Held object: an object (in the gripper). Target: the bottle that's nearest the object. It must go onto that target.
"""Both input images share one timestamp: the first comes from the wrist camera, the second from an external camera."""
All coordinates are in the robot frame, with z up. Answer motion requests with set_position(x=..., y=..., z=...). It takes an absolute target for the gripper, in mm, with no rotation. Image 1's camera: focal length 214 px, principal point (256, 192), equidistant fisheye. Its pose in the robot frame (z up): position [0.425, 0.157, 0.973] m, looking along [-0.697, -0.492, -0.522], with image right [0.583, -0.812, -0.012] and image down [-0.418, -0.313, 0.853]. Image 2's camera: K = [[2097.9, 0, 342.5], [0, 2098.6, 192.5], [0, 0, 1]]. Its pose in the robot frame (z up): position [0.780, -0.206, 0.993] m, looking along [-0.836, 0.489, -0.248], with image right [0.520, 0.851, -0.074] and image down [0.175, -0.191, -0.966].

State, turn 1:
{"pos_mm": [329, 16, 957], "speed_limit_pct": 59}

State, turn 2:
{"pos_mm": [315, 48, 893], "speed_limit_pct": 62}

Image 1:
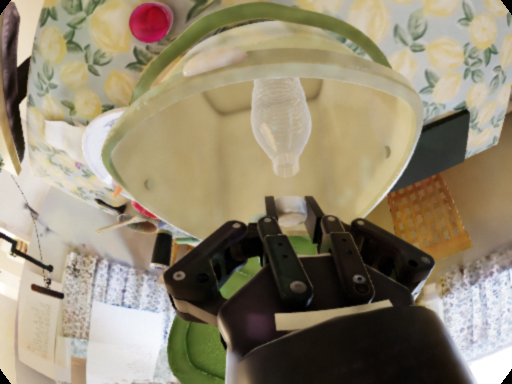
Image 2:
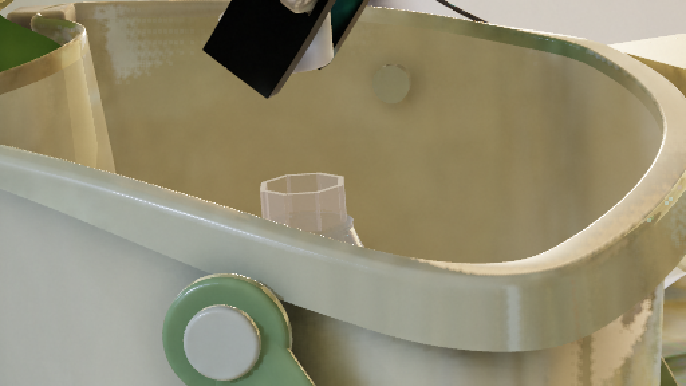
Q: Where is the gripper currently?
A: [315, 48, 893]
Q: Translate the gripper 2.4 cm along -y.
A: set_position(x=315, y=24, z=893)
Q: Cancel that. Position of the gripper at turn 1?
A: [329, 16, 957]
